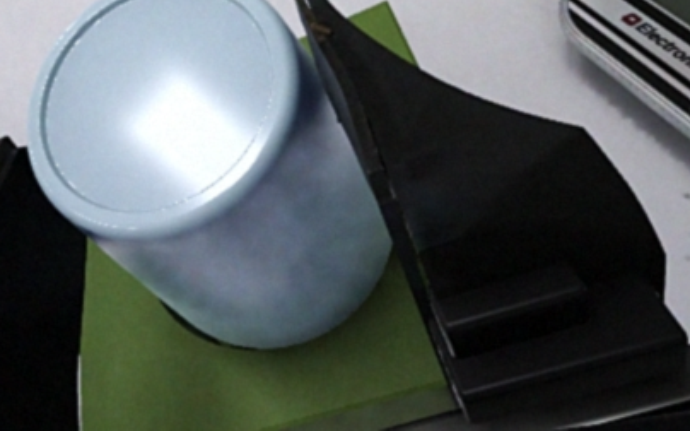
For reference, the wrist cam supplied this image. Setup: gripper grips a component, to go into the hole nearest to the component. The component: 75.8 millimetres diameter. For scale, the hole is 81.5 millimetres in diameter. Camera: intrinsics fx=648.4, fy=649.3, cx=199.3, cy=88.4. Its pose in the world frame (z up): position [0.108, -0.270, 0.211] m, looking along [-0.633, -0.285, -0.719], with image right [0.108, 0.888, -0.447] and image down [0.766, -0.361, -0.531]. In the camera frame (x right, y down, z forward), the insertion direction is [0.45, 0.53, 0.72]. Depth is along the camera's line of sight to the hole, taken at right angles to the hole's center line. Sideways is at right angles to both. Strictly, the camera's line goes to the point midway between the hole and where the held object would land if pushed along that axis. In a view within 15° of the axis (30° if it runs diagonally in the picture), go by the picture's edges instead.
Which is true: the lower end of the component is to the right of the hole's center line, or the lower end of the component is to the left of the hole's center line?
Right
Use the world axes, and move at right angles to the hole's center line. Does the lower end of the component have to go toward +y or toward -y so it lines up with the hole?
-y
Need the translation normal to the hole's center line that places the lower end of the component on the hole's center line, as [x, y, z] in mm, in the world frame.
[-4.4, -3.8, 0.0]
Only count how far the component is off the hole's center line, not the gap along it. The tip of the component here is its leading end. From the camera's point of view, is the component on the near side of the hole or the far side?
The near side.
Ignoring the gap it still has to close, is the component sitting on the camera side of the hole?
Yes
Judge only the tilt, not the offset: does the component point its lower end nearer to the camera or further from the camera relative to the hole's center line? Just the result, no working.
Further
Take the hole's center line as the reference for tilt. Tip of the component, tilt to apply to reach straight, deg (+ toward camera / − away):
11°
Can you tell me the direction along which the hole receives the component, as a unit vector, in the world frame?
[0.00, 0.00, -1.00]
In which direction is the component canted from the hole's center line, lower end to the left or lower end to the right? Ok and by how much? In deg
0°
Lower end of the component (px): (262,209)
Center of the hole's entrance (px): (257,209)
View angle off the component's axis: 22°
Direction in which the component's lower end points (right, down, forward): [0.34, 0.43, 0.84]
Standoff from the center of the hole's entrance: 7.3 mm
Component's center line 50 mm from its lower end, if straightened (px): (182,124)
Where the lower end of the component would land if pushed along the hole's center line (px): (271,218)
